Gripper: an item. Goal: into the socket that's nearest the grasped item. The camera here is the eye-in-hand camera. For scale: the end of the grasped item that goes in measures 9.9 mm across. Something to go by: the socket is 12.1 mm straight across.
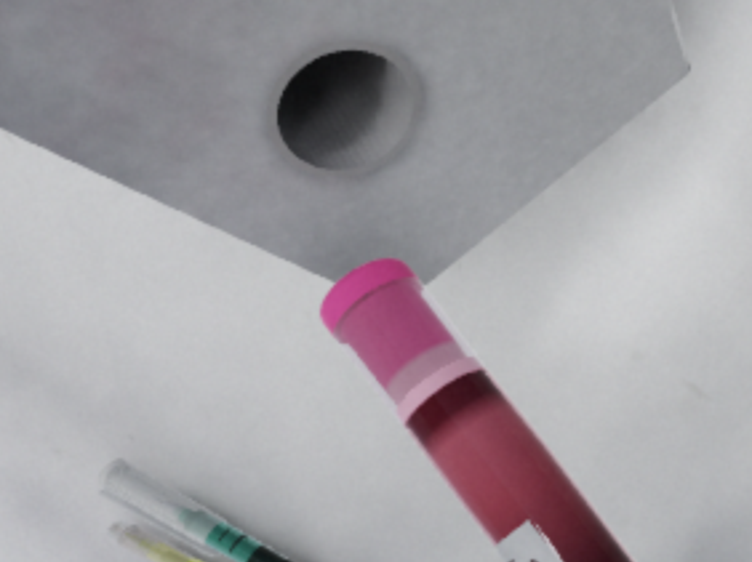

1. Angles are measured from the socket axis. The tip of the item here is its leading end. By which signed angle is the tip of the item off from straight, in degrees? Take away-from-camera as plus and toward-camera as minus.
-9°
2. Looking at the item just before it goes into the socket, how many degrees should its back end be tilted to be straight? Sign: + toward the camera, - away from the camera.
+9°
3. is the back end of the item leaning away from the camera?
yes
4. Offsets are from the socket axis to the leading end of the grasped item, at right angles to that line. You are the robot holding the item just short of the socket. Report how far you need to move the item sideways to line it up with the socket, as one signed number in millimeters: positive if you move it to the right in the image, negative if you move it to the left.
+6.9 mm
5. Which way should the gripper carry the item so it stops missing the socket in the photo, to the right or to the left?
It should carry it to the right.
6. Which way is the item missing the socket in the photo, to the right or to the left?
It's missing it to the left.
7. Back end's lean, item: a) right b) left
a
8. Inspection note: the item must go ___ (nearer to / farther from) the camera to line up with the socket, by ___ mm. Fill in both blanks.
Nearer to, 6.0 mm
